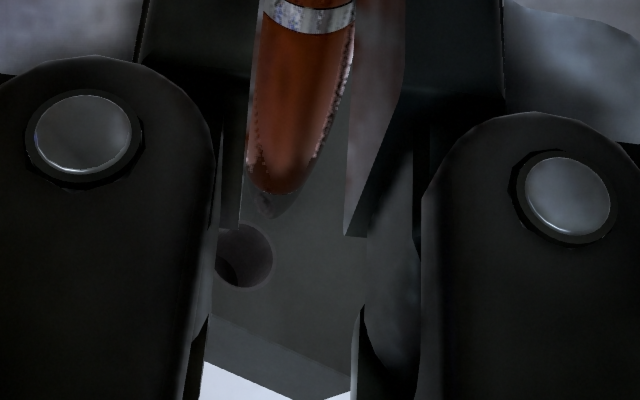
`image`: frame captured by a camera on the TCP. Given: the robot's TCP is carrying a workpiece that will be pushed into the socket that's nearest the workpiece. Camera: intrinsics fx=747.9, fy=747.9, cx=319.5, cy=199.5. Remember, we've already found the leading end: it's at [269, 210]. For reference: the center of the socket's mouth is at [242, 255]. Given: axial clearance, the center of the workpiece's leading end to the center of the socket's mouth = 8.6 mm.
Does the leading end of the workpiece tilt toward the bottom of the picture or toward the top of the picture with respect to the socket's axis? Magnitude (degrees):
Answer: 3° down

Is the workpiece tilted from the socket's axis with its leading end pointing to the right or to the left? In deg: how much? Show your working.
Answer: Leading end at [269, 210]
50 mm back along its center line: [308, 10]
If it were straight, that would be at [442, 56]
The difference has a component of 126.3 px to the left
At about 7.92 px/mm, that's 126.3 / 7.92 = 15.9 mm
Its back end leans asin(15.9 / 50) = 19° that way, so its leading end points to the right
So: 19° right

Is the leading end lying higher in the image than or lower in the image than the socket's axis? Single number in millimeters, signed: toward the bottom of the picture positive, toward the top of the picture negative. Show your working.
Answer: Leading end at [269, 210], socket at [242, 255]
Gap along the axis ≈ 8.6 mm
Pushed straight in, it lands at [250, 227]
Its miss has a component of 28.9 px toward the top of the picture
Scale that way ≈ 5.25 px/mm
Offset = 28.9 / 5.25 = 5.5 mm
So: -5.5
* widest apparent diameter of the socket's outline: 67 px
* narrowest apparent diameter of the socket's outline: 59 px
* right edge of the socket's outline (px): [273, 260]
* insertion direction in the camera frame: [-0.46, 0.37, 0.81]
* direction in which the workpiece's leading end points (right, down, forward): [-0.15, 0.46, 0.88]
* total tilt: 19°
